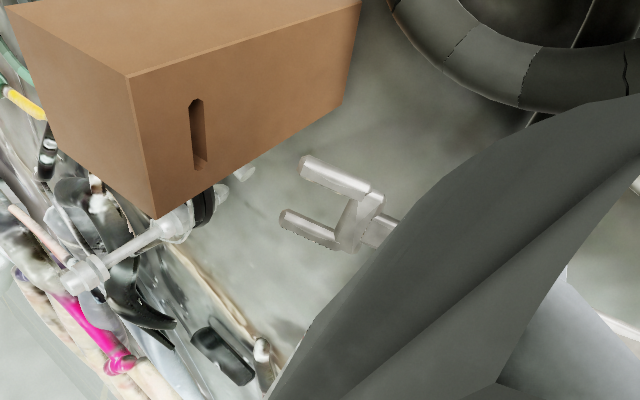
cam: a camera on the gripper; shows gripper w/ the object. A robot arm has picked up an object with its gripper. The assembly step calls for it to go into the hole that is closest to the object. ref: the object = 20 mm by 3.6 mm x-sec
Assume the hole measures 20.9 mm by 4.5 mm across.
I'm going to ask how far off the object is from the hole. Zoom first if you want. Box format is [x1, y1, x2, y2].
[110, 0, 400, 290]
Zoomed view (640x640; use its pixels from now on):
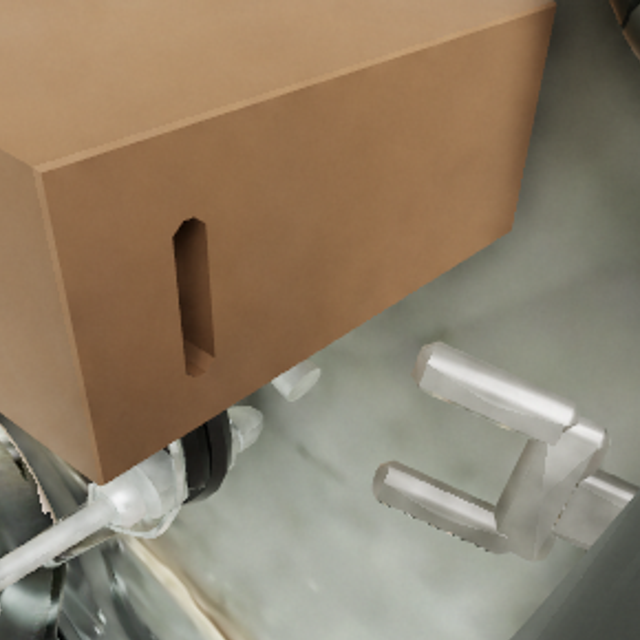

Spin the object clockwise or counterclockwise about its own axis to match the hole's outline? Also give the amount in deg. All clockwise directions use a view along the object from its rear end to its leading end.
counterclockwise, 8°

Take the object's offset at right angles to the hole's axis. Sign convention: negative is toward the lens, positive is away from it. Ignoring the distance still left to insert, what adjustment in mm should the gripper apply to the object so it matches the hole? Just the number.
3

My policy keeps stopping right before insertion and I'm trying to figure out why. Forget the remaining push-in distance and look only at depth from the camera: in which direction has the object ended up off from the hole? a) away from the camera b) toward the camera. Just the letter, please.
b

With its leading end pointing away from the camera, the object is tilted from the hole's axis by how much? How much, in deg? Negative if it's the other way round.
-19

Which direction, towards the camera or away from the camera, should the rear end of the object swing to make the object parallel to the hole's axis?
towards

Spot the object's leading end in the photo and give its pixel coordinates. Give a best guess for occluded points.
(395, 421)

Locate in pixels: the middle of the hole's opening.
(195, 302)

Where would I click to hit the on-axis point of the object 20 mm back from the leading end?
(581, 505)

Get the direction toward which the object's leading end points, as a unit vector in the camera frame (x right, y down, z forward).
[-0.91, -0.41, 0.02]

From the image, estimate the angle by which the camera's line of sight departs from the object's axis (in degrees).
84°

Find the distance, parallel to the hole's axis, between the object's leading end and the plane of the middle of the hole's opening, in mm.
30 mm

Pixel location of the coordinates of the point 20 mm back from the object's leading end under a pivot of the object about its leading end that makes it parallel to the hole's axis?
(568, 525)
